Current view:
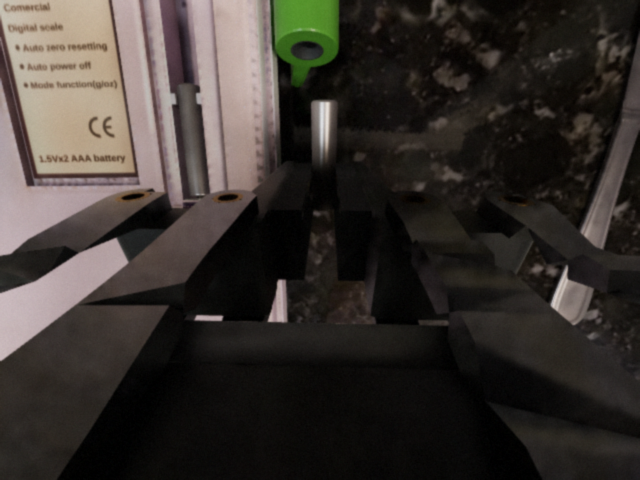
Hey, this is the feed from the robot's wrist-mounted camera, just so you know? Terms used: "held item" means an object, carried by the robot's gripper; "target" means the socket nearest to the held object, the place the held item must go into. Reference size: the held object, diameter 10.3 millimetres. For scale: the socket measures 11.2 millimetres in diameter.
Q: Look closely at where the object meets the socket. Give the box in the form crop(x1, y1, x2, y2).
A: crop(200, 0, 450, 250)
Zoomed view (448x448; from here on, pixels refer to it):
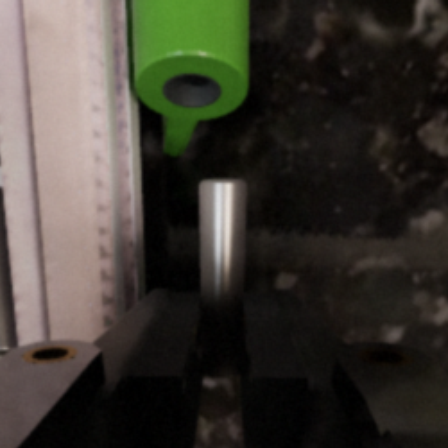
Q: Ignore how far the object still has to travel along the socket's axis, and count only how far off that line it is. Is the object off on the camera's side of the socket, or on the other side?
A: the camera's side
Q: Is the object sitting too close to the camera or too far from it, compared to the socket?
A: Too close
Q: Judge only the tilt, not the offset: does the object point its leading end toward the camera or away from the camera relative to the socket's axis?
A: toward
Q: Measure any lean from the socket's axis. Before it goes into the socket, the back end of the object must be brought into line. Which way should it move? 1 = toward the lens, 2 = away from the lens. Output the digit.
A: 1
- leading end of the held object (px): (223, 180)
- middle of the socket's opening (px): (192, 91)
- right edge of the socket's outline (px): (218, 91)
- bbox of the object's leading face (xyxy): [199, 177, 246, 182]
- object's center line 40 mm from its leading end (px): (221, 360)
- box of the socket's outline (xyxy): [165, 75, 218, 106]
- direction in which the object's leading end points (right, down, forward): [0.00, -0.90, -0.43]
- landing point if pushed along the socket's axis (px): (223, 86)
